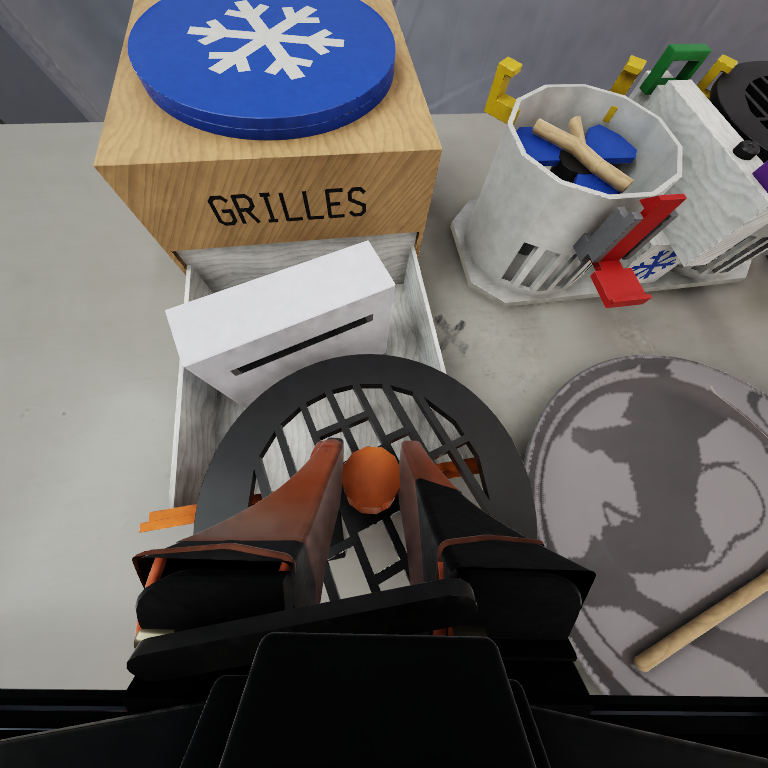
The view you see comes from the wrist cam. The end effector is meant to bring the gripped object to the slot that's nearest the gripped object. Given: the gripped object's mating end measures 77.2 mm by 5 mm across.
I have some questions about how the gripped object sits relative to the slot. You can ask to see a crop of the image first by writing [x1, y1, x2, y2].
[220, 200, 630, 610]
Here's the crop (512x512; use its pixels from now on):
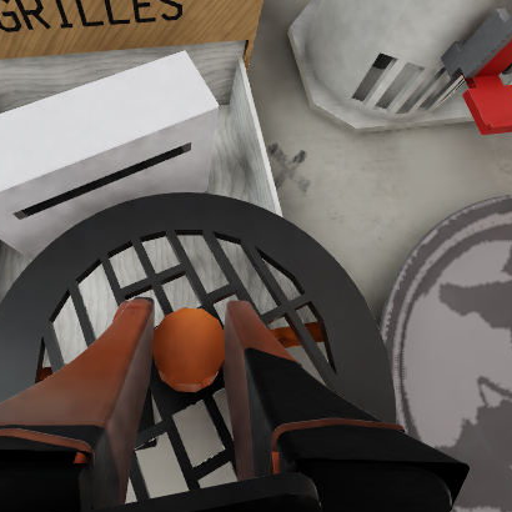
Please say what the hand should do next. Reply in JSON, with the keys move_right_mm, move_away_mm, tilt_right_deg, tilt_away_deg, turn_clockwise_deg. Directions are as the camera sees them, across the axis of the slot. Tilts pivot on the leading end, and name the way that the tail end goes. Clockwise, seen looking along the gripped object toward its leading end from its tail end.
{"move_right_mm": 0.2, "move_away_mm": -1.1, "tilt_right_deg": 1, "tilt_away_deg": 10, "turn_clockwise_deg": -5}
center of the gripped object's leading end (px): (120, 206)
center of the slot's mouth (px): (108, 179)
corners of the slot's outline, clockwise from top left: (21, 210), (184, 144), (184, 152), (27, 216)
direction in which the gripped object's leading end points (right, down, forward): [-0.44, -0.78, 0.45]
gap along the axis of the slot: 14.5 mm
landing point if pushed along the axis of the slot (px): (108, 180)
